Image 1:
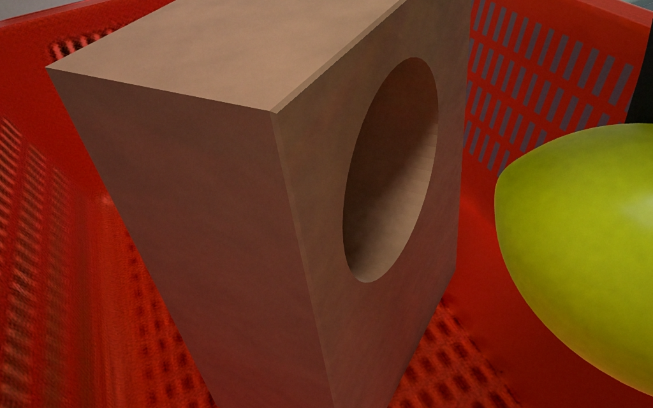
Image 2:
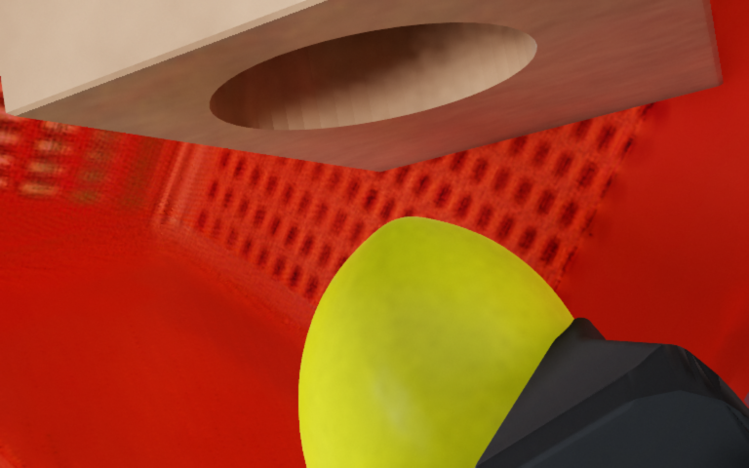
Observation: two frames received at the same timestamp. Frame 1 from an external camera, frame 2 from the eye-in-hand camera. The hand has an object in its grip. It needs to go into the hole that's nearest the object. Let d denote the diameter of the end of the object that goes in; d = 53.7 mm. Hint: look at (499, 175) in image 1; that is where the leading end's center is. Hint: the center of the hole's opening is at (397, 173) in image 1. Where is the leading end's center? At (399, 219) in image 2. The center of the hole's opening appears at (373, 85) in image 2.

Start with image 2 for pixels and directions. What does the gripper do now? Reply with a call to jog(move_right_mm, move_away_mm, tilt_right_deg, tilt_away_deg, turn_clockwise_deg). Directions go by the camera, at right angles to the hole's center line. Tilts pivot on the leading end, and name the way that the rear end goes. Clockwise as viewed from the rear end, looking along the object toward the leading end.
jog(-0.3, 5.0, -4, -17, 0)

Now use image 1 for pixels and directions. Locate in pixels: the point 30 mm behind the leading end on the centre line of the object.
(628, 241)

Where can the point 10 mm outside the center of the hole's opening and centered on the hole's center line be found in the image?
(435, 182)

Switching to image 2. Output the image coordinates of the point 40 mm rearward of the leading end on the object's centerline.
(455, 429)

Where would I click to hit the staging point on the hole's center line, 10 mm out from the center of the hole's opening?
(383, 140)

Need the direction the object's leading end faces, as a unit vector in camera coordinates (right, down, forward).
[-0.26, -0.94, -0.21]

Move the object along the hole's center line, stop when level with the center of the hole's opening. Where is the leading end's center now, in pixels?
(373, 77)

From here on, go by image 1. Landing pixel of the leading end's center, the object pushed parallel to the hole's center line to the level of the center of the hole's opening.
(400, 154)
